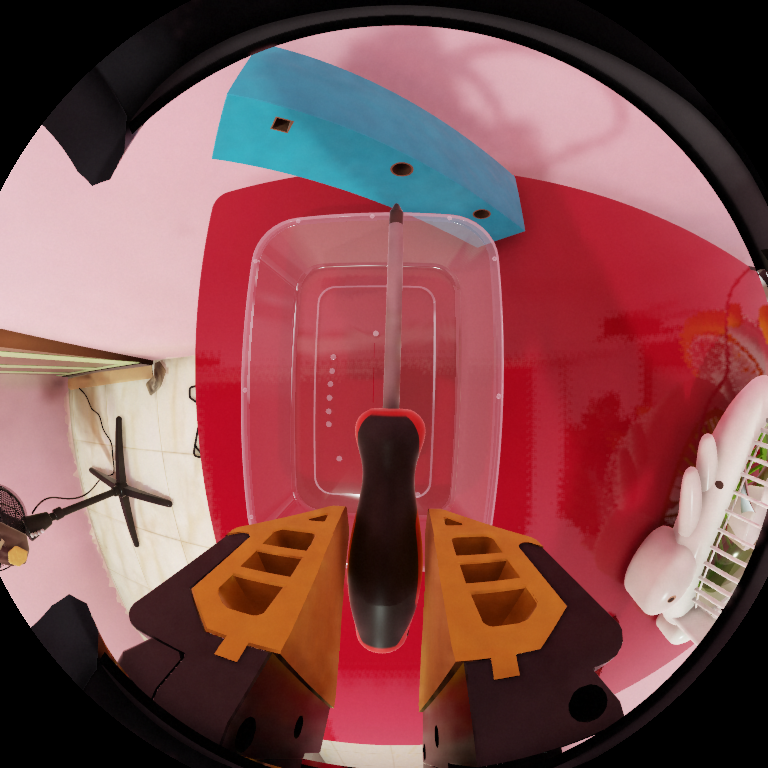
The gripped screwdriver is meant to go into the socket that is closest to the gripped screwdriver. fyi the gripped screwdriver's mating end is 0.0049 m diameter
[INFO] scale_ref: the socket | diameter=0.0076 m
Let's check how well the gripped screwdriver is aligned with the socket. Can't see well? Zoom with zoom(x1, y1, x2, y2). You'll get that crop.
zoom(310, 130, 490, 310)
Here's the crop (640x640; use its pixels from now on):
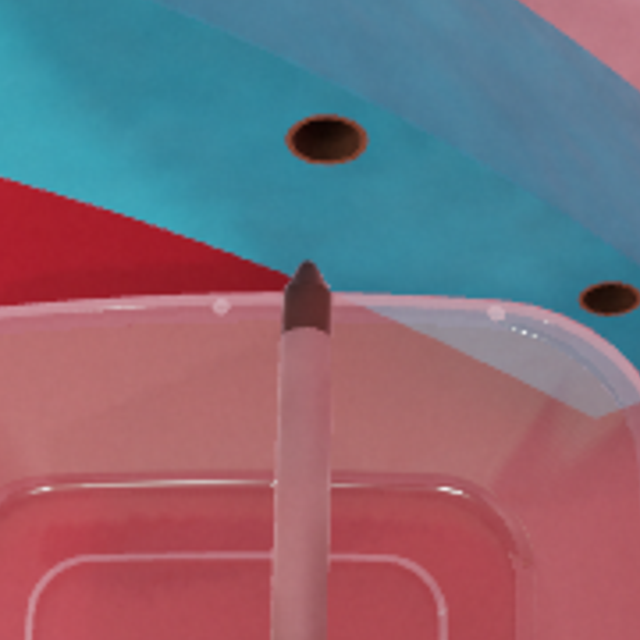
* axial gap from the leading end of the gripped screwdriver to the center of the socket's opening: 22.8 mm
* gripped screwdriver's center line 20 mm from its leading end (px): (303,440)
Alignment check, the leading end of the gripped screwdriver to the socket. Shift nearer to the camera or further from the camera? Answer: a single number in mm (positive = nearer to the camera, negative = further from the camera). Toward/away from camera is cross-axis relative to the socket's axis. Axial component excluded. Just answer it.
-6.7
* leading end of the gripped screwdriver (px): (308,263)
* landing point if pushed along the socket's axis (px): (309,101)
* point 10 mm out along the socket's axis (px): (327,205)
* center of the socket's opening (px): (326,140)
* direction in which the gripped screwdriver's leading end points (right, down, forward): [0.03, -1.00, 0.02]
